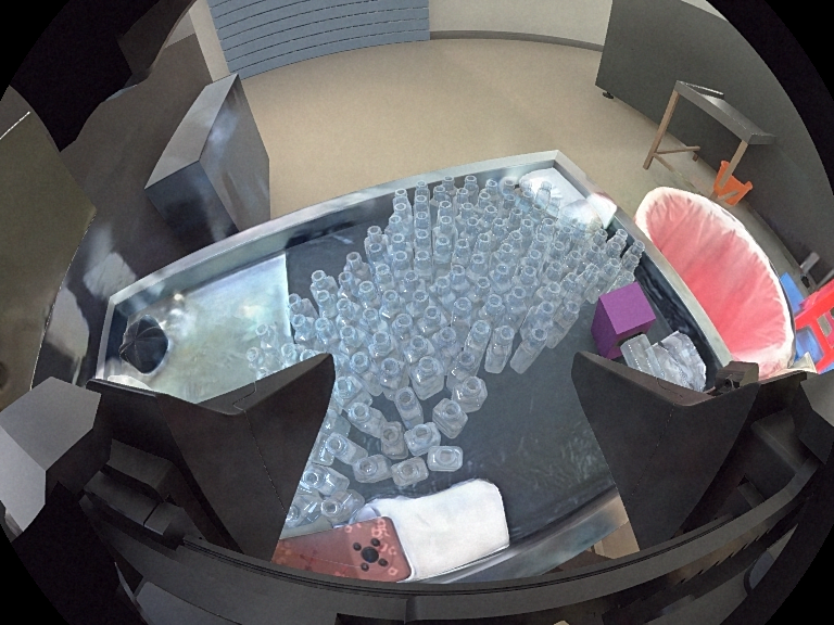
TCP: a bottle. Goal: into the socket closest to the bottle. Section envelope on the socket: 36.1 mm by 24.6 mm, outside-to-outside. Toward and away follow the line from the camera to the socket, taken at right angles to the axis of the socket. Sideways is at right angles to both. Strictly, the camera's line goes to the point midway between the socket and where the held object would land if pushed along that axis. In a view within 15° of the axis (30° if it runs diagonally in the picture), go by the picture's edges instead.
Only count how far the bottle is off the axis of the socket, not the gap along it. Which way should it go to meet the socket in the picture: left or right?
Left
